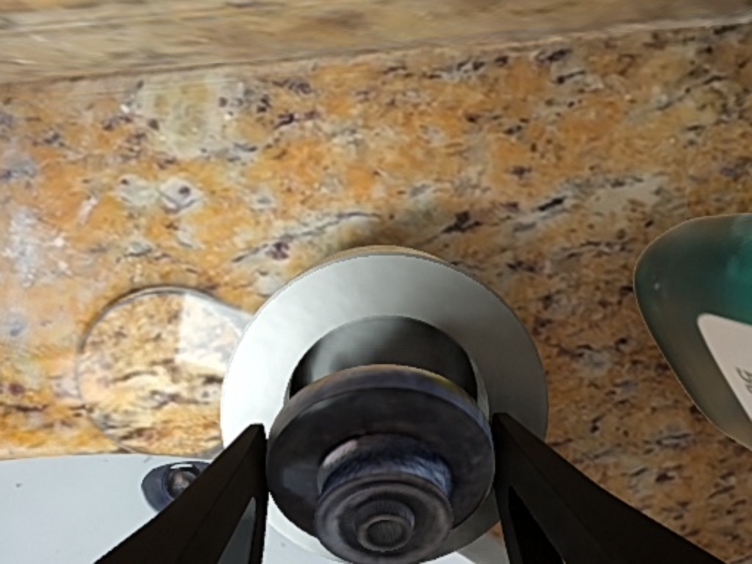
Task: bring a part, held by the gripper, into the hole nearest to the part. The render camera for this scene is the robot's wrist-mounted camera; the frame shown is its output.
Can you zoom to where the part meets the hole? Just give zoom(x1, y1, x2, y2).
zoom(130, 154, 540, 564)
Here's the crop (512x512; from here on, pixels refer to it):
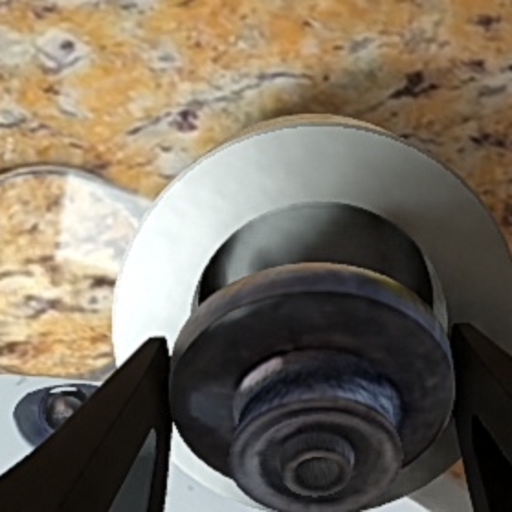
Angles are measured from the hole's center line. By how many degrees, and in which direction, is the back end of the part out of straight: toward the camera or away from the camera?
21°, away from the camera
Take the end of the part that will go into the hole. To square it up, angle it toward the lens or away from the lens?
Away from the lens
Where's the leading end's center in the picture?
(311, 375)
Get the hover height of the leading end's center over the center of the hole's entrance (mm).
11.7 mm
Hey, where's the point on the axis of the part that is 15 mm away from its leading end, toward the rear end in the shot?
(315, 449)
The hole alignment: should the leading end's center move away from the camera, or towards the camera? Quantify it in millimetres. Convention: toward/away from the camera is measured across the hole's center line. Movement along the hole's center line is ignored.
Towards, 3.9 mm
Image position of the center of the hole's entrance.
(319, 328)
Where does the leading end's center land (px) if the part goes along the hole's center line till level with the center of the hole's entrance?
(309, 348)
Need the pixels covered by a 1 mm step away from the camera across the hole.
4.9
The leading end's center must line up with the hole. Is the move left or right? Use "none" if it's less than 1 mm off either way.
Right
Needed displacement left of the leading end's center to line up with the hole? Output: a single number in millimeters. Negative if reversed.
-2.2
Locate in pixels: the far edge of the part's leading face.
(322, 467)
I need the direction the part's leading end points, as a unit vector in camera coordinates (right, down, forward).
[-0.03, -0.46, 0.89]
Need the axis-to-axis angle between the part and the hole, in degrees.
21°
